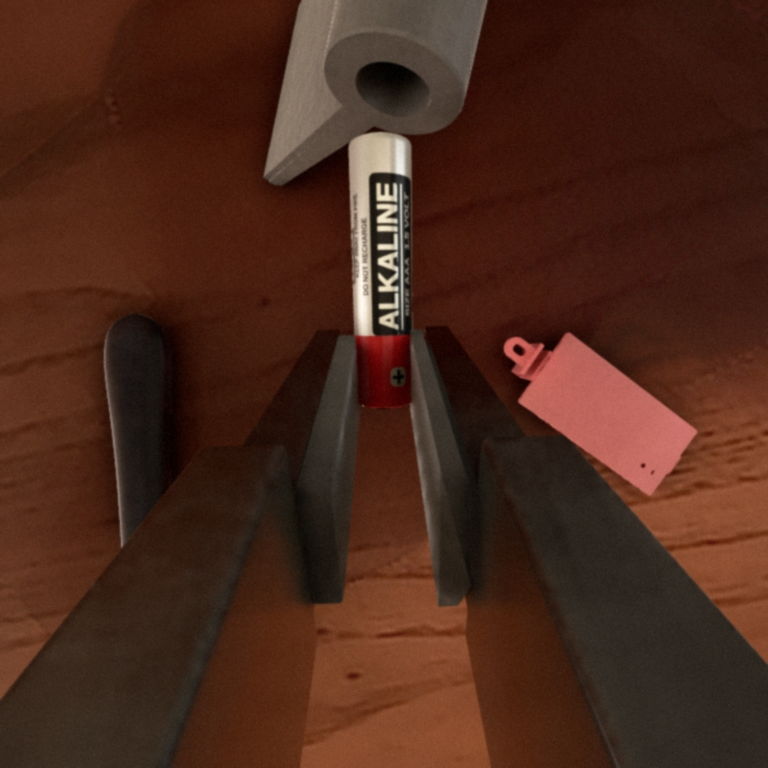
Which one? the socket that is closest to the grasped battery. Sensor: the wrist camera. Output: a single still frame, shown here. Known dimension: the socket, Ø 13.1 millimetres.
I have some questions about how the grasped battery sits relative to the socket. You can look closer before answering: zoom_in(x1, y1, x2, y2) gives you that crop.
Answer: zoom_in(170, 0, 590, 420)
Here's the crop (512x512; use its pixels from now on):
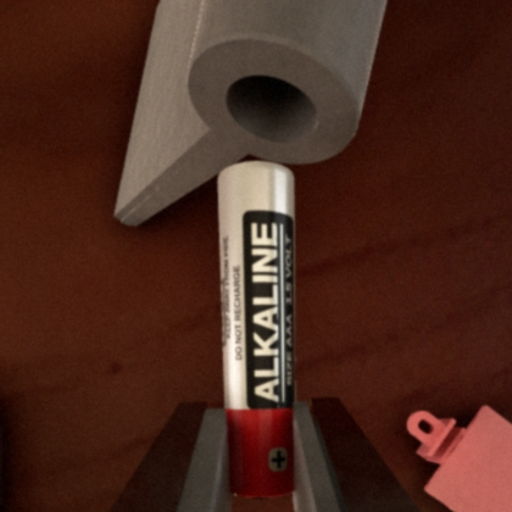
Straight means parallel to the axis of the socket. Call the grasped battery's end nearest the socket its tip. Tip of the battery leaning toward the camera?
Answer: Yes
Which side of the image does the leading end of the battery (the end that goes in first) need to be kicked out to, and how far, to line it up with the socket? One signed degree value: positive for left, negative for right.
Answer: -15°
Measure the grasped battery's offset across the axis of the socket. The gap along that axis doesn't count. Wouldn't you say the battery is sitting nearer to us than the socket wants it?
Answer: Yes
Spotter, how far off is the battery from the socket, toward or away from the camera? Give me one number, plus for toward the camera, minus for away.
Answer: +3 mm
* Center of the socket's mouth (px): (271,112)
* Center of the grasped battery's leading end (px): (255,175)
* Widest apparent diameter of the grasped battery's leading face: 76 px
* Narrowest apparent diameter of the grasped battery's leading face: 32 px
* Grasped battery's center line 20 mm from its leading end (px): (258,329)
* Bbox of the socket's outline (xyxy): [226, 75, 317, 142]
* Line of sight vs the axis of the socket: 58 degrees
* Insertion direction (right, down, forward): [0.22, -0.97, -0.05]
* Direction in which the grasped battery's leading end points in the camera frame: [-0.02, -0.99, -0.16]
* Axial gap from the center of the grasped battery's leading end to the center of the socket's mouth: 10 mm
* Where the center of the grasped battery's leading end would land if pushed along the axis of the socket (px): (272,99)
